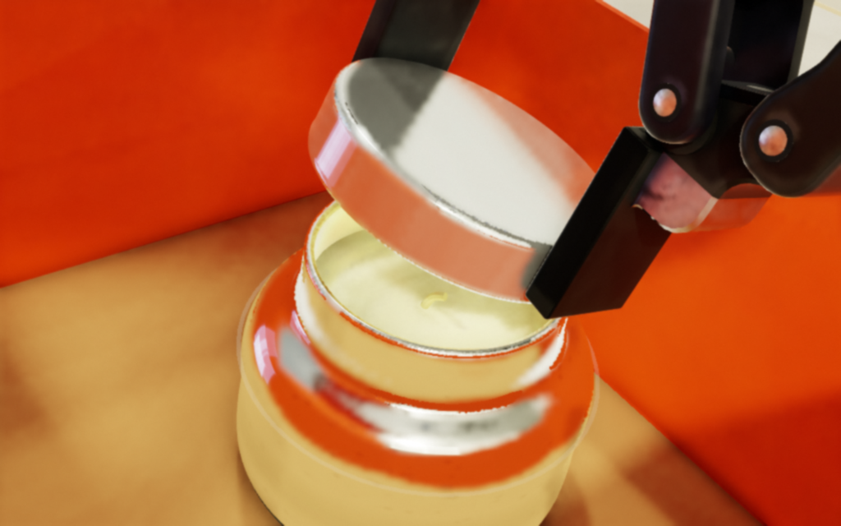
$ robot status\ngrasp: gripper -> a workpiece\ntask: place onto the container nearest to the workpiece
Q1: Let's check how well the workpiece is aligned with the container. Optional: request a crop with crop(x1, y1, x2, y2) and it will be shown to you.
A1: crop(210, 16, 720, 526)
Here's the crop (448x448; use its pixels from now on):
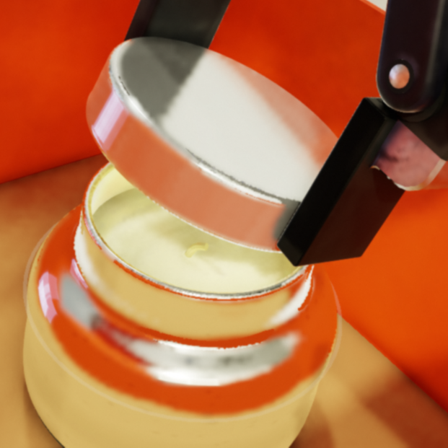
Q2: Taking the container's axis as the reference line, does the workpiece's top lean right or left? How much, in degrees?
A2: Right, 17 deg
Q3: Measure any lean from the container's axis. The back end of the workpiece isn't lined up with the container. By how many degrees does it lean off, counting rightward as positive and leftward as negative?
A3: +17°
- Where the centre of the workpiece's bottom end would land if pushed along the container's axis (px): (200, 210)
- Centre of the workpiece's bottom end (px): (211, 160)
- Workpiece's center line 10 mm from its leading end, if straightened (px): (219, 124)
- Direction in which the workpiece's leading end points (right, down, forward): [-0.45, 0.74, 0.50]
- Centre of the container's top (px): (203, 211)
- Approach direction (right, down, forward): [-0.16, 0.77, 0.62]
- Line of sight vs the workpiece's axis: 64 deg
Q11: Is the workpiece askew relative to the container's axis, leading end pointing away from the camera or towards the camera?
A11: Towards
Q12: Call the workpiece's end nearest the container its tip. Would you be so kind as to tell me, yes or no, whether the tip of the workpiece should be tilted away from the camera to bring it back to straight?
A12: Yes
